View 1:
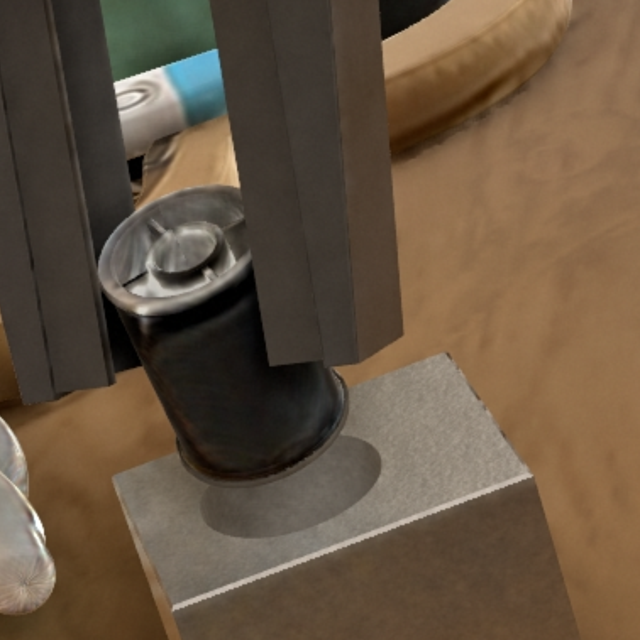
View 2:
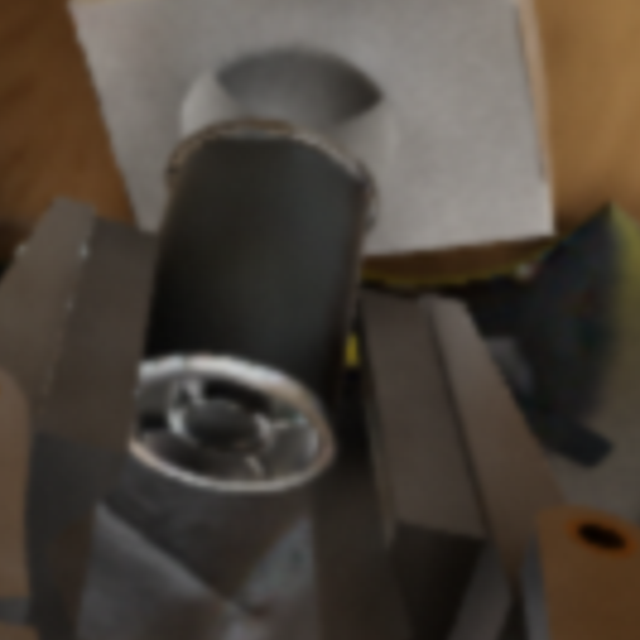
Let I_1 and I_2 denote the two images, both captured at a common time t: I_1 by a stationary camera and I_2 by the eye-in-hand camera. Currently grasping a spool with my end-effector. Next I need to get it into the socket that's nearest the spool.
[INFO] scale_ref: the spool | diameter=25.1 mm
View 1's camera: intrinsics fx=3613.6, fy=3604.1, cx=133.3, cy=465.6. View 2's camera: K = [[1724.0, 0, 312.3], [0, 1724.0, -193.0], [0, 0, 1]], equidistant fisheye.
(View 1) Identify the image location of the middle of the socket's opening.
(290, 485)
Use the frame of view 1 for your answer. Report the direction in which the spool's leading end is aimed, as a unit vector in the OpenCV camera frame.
[0.34, 0.70, 0.63]
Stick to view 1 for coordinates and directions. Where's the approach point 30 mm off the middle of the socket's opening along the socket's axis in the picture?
(230, 300)
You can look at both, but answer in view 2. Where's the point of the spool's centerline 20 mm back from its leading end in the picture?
(242, 329)
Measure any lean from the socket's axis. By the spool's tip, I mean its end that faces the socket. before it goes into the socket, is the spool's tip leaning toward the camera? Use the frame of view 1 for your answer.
no
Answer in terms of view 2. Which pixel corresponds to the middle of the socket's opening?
(288, 135)
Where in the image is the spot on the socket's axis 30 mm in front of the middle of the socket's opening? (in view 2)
(261, 296)
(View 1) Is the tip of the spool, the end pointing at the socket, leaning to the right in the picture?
Yes
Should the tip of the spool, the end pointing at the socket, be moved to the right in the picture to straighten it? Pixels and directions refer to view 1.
No
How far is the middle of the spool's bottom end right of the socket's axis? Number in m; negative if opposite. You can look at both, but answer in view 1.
-0.0009
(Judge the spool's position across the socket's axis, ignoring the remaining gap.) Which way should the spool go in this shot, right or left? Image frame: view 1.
It should go right.
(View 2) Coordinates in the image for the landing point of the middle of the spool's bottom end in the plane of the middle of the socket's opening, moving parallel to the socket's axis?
(281, 138)
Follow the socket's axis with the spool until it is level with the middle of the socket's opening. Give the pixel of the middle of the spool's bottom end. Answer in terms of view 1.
(284, 488)
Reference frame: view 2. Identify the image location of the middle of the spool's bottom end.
(272, 191)
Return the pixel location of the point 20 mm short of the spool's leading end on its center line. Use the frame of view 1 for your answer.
(215, 318)
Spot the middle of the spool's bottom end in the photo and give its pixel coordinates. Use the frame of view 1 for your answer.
(263, 423)
